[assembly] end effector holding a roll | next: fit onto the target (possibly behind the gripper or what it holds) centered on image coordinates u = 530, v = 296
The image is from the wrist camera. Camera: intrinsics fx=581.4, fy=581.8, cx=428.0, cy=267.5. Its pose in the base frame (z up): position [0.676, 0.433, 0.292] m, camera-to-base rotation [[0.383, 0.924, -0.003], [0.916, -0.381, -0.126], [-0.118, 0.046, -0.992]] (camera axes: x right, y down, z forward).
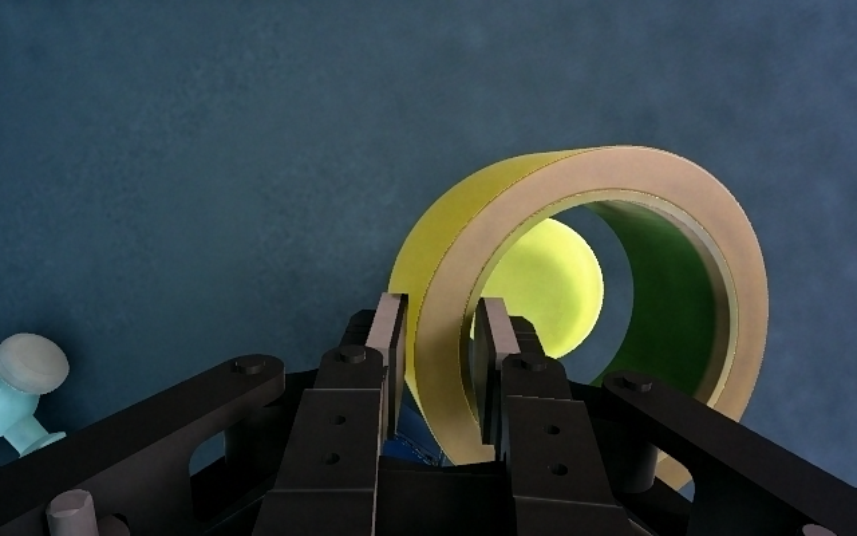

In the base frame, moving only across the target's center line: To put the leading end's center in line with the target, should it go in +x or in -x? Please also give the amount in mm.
0.3 mm -x
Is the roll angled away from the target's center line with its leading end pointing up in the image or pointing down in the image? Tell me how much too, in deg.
6.2° up
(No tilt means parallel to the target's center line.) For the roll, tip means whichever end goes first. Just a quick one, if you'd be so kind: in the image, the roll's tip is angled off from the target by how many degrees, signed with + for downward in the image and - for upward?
-6.2°
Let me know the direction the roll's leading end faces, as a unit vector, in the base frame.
[-0.22, -0.25, -0.94]
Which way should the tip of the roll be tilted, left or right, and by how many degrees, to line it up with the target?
Right, 18.7 degrees
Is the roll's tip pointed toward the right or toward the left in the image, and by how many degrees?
Toward the left, 18.7°
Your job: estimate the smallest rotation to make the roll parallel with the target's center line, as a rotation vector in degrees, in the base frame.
[15, -13, 0]
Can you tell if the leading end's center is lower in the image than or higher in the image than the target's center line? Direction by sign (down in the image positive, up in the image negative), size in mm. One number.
0.1
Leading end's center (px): (535, 302)
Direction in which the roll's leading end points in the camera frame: [-0.21, -0.15, 0.97]
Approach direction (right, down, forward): [0.12, -0.05, 0.99]
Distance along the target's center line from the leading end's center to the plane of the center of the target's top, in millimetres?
Can't tell exactly from nearly end-on: roughly 6 to 30 mm. A look from the side would help.
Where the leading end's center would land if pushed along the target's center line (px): (531, 296)
